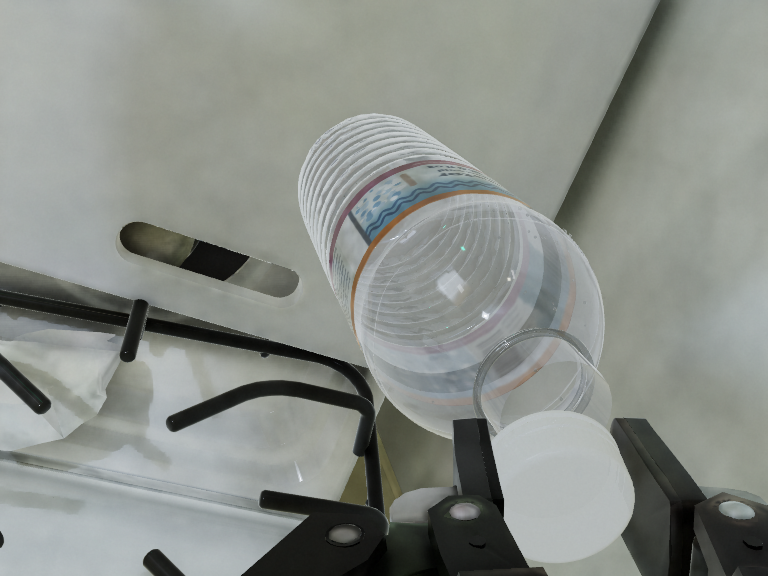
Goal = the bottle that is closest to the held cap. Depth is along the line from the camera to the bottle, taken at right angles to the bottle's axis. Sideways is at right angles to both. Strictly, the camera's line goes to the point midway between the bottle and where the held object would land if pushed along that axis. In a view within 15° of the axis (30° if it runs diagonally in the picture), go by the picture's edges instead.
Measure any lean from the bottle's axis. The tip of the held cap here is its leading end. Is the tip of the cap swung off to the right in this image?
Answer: Yes.
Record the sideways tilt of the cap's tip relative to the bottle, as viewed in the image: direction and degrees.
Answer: Right, 11°
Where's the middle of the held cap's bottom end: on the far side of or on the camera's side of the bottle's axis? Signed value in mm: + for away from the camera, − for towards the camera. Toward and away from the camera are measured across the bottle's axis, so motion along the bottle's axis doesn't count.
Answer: 6
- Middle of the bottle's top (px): [536, 389]
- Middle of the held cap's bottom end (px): [549, 469]
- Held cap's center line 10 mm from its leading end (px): [560, 501]
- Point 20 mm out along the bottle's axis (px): [577, 438]
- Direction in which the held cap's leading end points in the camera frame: [-0.02, -0.41, 0.91]
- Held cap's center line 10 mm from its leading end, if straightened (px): [570, 499]
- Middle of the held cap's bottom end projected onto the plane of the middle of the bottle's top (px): [521, 429]
